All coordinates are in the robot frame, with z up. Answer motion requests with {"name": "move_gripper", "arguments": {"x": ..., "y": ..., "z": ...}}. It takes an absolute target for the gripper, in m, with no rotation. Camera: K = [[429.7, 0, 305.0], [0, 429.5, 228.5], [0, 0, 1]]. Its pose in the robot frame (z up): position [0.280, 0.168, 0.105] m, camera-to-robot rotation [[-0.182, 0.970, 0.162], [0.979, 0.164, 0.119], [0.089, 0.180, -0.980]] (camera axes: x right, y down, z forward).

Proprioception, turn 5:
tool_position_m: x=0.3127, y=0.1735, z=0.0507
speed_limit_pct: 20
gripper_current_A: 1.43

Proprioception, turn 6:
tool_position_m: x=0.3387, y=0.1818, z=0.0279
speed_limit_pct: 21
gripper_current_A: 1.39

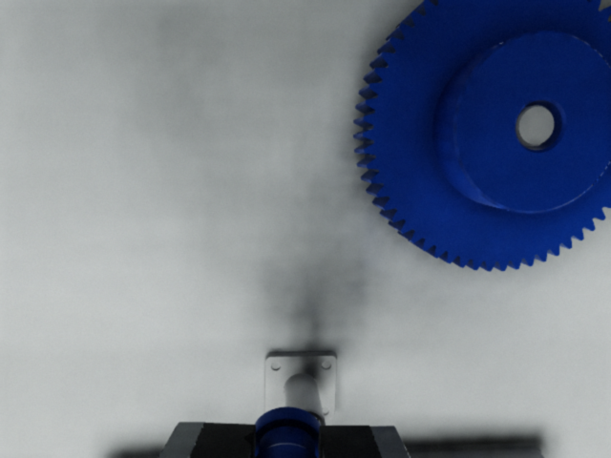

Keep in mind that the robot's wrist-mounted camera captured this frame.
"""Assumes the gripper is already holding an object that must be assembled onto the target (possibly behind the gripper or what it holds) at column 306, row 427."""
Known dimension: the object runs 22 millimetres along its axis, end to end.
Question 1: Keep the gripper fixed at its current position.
{"name": "move_gripper", "arguments": {"x": 0.3387, "y": 0.1818, "z": 0.0279}}

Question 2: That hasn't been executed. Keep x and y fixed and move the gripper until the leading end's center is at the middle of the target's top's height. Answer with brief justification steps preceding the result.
Now at x=0.3387, y=0.1818, z=0.0279
Move by x=0.0000, y=0.0000, z=-0.0014
x: 0.3387 + 0.0000 = 0.3387
y: 0.1818 + 0.0000 = 0.1818
z: 0.0279 - 0.0014 = 0.0265
Answer: {"name": "move_gripper", "arguments": {"x": 0.3387, "y": 0.1818, "z": 0.0265}}

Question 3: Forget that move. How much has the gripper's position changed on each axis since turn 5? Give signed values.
x=0.0260, y=0.0083, z=-0.0228
